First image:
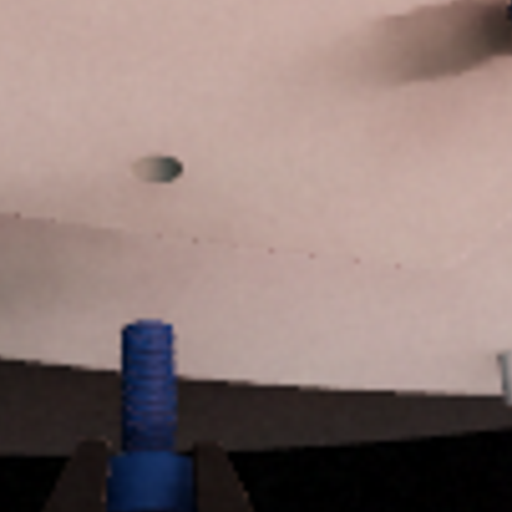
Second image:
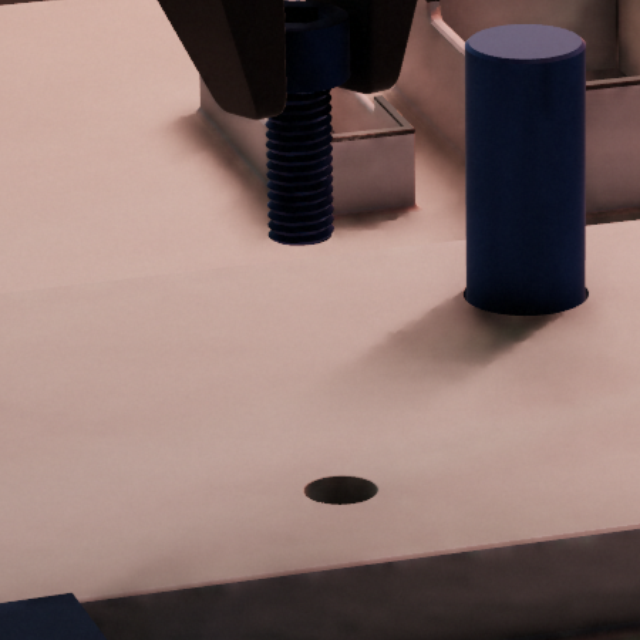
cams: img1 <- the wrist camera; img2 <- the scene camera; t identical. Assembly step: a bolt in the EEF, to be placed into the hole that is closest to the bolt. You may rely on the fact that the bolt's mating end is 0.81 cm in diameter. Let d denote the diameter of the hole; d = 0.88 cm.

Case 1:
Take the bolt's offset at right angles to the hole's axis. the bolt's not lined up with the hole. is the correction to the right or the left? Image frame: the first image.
to the right
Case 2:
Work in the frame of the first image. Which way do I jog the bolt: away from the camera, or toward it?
away
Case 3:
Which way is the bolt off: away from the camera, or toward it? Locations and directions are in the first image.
toward
